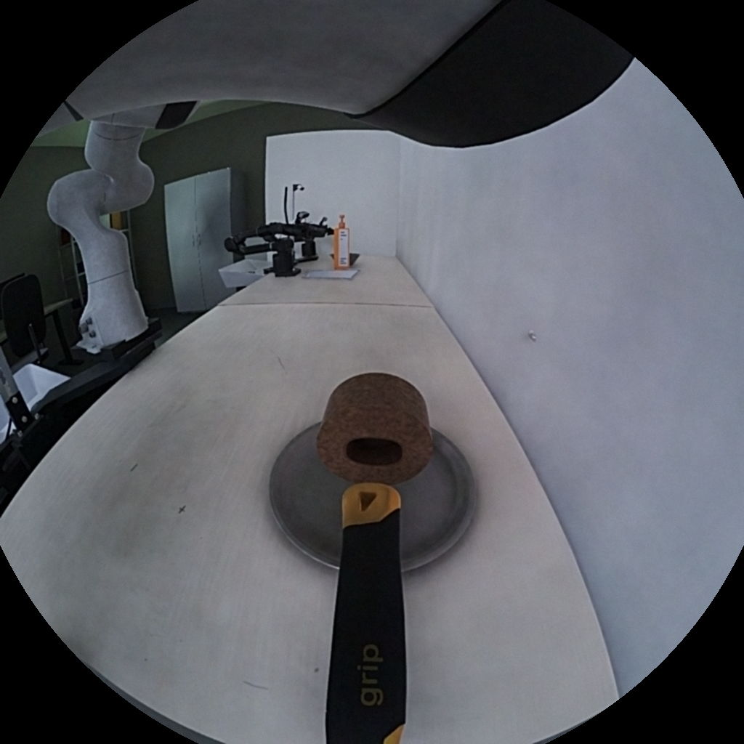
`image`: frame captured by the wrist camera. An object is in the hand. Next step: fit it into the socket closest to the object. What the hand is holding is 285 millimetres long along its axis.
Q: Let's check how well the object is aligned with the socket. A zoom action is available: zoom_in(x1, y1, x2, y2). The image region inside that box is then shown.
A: zoom_in(130, 354, 520, 744)
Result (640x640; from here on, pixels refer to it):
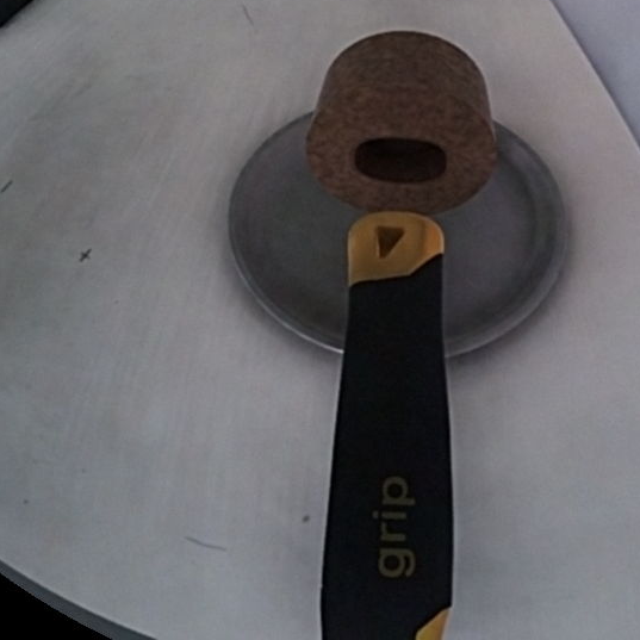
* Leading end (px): (396, 225)
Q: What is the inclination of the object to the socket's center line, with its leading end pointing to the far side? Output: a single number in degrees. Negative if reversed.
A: 5.9
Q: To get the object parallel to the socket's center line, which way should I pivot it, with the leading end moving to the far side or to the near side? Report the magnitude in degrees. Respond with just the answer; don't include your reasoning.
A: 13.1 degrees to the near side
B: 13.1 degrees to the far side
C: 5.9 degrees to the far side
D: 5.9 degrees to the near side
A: D
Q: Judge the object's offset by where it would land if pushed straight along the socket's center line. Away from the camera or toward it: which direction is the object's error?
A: Away from the camera.
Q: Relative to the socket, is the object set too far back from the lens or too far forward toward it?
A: Too far back from the lens, 7.7 mm.
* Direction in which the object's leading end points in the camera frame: [0.03, -0.40, 0.92]
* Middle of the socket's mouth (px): (400, 161)
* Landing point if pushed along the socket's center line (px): (399, 173)
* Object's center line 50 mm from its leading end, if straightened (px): (388, 338)
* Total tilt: 6.0 degrees
